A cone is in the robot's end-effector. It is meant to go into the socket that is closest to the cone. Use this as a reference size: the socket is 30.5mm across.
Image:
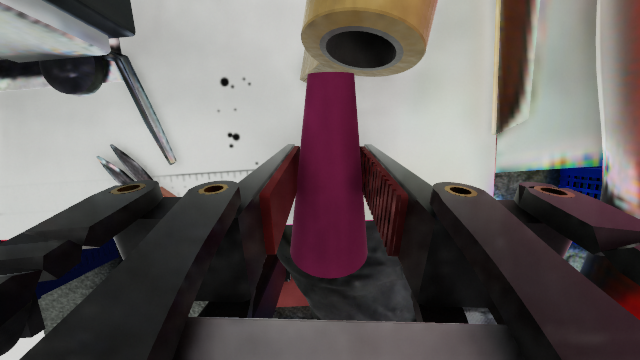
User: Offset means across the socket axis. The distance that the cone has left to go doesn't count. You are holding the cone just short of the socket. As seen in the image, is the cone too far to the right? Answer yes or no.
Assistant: No
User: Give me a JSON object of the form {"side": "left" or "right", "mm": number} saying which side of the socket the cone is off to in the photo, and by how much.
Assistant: {"side": "left", "mm": 11.2}
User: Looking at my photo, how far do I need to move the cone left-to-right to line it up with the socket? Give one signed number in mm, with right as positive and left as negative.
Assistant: +11.2 mm
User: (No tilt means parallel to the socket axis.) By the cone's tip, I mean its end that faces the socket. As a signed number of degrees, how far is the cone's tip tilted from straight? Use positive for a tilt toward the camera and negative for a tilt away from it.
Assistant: +16°
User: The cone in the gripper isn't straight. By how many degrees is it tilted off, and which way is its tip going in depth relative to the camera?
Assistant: 16°, tip toward the camera
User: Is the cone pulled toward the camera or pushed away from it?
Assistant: pushed
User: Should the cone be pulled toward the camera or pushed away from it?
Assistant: pulled
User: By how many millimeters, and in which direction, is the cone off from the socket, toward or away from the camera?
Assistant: 3.7 mm away from the camera
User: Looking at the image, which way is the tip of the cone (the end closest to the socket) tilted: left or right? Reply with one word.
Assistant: left
